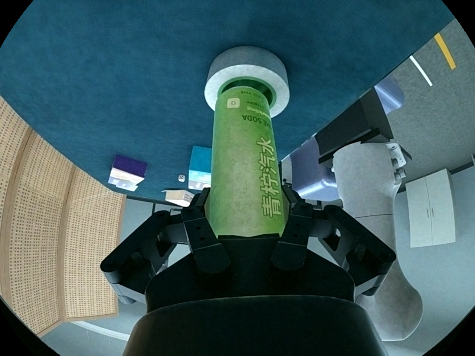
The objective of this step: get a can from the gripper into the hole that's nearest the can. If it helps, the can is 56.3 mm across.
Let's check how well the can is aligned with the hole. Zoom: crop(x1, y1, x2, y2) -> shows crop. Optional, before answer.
crop(160, 30, 400, 270)
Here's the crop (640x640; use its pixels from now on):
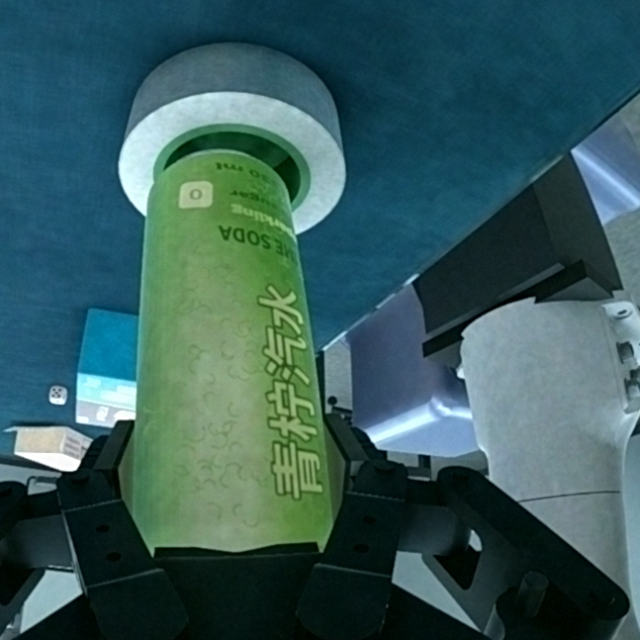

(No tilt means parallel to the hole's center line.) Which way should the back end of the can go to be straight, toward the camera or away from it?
Away from the camera, by 6°.

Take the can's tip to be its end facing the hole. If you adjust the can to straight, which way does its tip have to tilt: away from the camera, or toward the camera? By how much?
Toward the camera, 6 degrees

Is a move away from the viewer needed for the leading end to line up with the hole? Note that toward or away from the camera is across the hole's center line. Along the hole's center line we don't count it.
Yes

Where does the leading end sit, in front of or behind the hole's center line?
In front

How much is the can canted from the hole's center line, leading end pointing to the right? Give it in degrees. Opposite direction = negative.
-5
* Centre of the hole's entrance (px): [231, 181]
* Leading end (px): [217, 195]
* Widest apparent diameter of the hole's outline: 138 px
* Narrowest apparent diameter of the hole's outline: 91 px
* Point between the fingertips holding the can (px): [229, 448]
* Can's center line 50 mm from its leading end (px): [222, 293]
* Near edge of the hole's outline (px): [235, 131]
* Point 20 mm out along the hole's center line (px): [229, 217]
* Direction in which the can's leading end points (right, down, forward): [-0.02, -0.91, 0.41]
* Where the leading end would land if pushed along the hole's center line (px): [218, 177]
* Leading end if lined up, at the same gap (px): [230, 199]
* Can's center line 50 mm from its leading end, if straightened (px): [209, 300]
